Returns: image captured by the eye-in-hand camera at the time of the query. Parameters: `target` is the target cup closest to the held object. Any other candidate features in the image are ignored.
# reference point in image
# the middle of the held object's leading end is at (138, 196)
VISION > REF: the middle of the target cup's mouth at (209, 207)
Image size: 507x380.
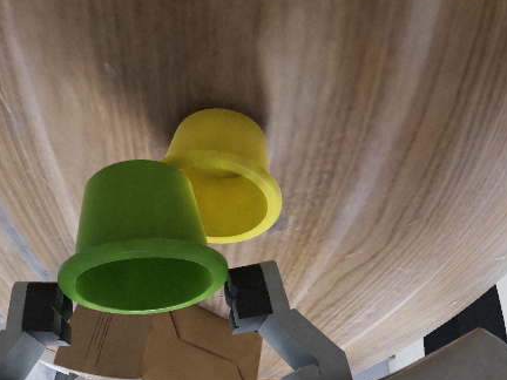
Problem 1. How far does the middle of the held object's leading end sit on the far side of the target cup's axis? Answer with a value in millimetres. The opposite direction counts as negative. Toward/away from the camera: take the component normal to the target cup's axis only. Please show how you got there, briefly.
Leading end at (138, 196), target cup at (209, 207)
Gap along the axis ≈ 7.5 mm
Pushed straight in, it lands at (143, 181)
Its miss has a component of 8.9 px towards the camera
Scale that way ≈ 1.61 px/mm
Offset = 8.9 / 1.61 = 5.5 mm
So: -5.5
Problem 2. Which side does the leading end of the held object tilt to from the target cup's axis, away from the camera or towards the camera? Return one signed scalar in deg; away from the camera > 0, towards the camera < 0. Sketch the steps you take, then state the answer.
If it were straight, the held object would be seen about 54° from end-on
It's seen about 52° from end-on
Its tail end leans 54 - 52 = 2° towards the camera, so its leading end points away from the camera
So: 2
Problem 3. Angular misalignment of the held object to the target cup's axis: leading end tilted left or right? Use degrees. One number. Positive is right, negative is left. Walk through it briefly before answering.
Leading end at (138, 196)
30 mm back along its center line: (142, 270)
If it were straight, that would be at (110, 267)
The difference has a component of 31.6 px right
At about 3.25 px/mm, that's 31.6 / 3.25 = 9.7 mm
Its tail end leans asin(9.7 / 30) = 19° that way, so its leading end points left
So: -19
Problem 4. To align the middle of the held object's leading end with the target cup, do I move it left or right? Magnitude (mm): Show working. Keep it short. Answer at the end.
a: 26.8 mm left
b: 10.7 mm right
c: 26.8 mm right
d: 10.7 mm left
Leading end at (138, 196), target cup at (209, 207)
Gap along the axis ≈ 7.5 mm
Pushed straight in, it lands at (143, 181)
Its miss has a component of 70.8 px left
Scale that way ≈ 2.64 px/mm
Offset = 70.8 / 2.64 = 26.8 mm
So: c
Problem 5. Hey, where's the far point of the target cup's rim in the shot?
(197, 235)
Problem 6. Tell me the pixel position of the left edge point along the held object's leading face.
(83, 194)
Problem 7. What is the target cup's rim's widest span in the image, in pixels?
114
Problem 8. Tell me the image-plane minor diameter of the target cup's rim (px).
69
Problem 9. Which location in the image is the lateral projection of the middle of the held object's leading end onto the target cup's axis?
(206, 223)
